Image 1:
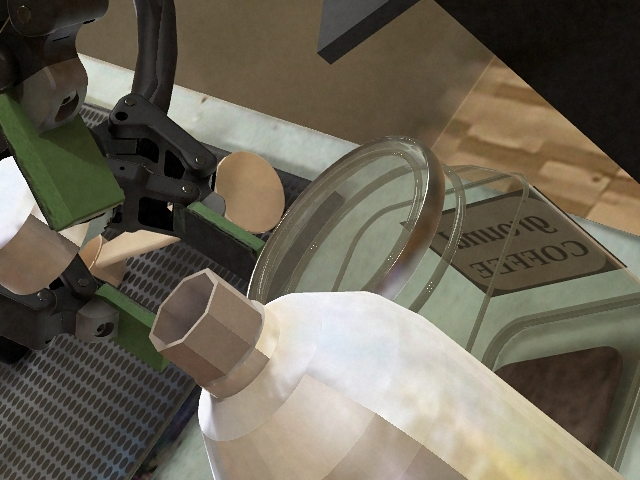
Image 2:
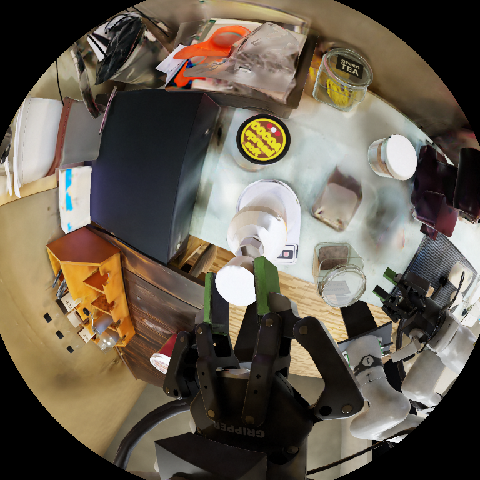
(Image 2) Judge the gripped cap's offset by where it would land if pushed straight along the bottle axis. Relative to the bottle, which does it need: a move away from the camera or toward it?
away
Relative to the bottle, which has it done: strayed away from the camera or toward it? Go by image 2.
toward
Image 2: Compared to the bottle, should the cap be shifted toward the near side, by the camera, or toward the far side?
Toward the far side, 7 mm.
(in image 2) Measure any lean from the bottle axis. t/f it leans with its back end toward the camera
true
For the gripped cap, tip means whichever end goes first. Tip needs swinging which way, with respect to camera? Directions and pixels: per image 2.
Toward the camera.
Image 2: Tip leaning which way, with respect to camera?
Away from the camera.
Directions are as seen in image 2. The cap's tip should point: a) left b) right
a
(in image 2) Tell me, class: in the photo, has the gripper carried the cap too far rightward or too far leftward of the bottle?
It has carried it too far rightward.
